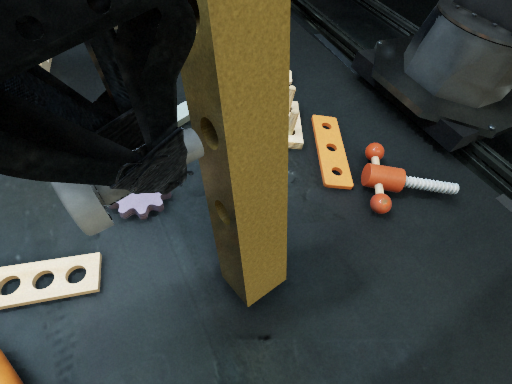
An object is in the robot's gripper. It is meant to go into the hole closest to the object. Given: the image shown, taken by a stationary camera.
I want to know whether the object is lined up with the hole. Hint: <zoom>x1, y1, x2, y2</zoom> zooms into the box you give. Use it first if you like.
<zoom>50, 30, 260, 240</zoom>
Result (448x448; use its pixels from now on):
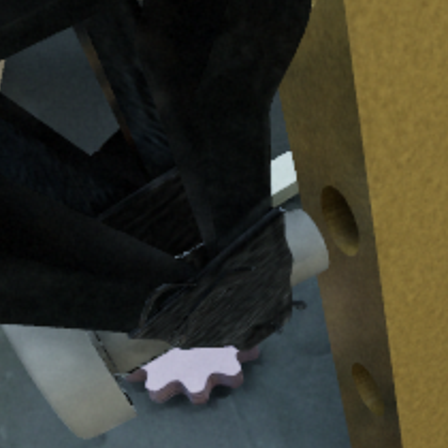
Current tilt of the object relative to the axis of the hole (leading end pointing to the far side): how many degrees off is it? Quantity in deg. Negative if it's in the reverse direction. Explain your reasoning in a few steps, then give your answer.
If it were straight, the object would be seen about 69° from end-on
It's seen about 72° from end-on
Its back end leans 72 - 69 = 3° to the far side, so its leading end points to the near side
Final answer: -3
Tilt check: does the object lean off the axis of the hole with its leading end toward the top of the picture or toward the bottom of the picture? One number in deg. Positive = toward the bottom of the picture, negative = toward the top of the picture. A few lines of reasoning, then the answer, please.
Leading end at [312, 239]
50 mm back along its center line: [68, 349]
If it were straight, that would be at [60, 334]
The difference has a component of 17.1 px toward the bottom of the picture
At about 5.82 px/mm, that's 17.1 / 5.82 = 2.9 mm
Its back end leans asin(2.9 / 50) = 3° that way, so its leading end points toward the top of the picture
Final answer: -3
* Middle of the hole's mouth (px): [339, 221]
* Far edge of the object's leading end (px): [302, 242]
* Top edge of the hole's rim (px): [325, 186]
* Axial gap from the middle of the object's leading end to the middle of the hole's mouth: 8.0 mm
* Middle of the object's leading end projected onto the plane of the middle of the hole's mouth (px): [344, 227]
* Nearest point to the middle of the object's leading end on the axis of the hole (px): [307, 233]
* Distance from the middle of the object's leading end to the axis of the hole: 2.2 mm
